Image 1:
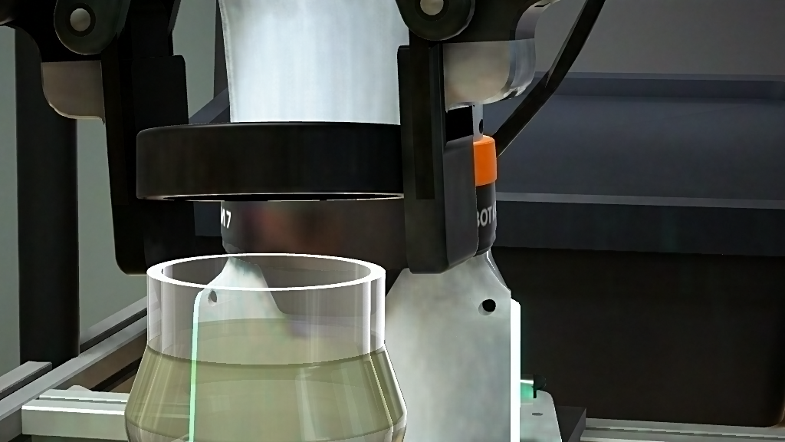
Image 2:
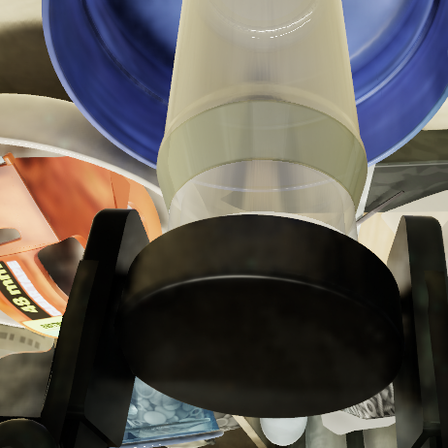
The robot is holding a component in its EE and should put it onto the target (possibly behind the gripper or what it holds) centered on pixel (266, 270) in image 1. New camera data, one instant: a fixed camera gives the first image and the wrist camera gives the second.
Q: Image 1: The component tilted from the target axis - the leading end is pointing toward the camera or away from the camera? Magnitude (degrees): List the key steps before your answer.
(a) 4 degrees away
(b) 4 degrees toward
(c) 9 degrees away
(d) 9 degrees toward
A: If it were straight, the component would be seen about 83° from end-on
It's seen about 92° from end-on
Its rear end leans 92 - 83 = 9° away from the camera, so its leading end points toward the camera
Answer: d
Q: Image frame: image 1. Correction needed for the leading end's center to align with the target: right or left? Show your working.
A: Leading end at (282, 197), target at (266, 270)
Gap along the axis ≈ 11.8 mm
Pushed straight on, it lands at (282, 265)
Its miss has a component of 15.9 px right
Scale that way ≈ 5.86 px/mm
Offset = 15.9 / 5.86 = 2.7 mm
Answer: Left
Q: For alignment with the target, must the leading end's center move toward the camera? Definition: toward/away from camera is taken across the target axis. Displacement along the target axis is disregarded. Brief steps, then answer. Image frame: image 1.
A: Image 1: leading end at (282, 197), target at (266, 270)
Image 2: leading end at (262, 305), target at (262, 268)
Let g be the gap along the axis, d the offset away from image 1's camera, and s the offset to the right in image 1
s ≈ 2.7 mm
In image 1 it looks 12.6 mm out along the axis: 0.99 g + 0.16 d = 12.6
In image 2 it looks 6.8 mm out along the axis: 0.86 g - 0.46 d - 0.21 s = 6.8
Solving: g = 11.8 mm, d = 6.0 mm
Answer: Yes
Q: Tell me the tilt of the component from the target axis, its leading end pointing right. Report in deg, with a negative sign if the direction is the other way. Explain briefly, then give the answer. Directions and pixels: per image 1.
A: Leading end at (282, 197)
10 mm back along its center line: (282, 139)
If it were straight, that would be at (283, 139)
The difference has a component of 0.7 px left
At about 5.84 px/mm, that's 0.7 / 5.84 = 0.1 mm
Its rear end leans asin(0.1 / 10) = 1° that way, so its leading end points right
Answer: 1
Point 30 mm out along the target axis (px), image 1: (267, 93)
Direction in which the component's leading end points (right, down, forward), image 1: [0.01, 1.00, -0.01]
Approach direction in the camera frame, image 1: [-0.01, 0.99, 0.13]
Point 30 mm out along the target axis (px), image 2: (262, 415)
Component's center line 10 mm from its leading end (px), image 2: (258, 353)
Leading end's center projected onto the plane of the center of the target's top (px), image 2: (262, 251)
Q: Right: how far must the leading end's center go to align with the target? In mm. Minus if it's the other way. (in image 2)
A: 0.1
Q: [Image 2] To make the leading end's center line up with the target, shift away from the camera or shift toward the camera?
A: Away
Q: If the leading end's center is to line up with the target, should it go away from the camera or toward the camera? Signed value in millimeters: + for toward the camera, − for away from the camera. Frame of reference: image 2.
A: -6.8
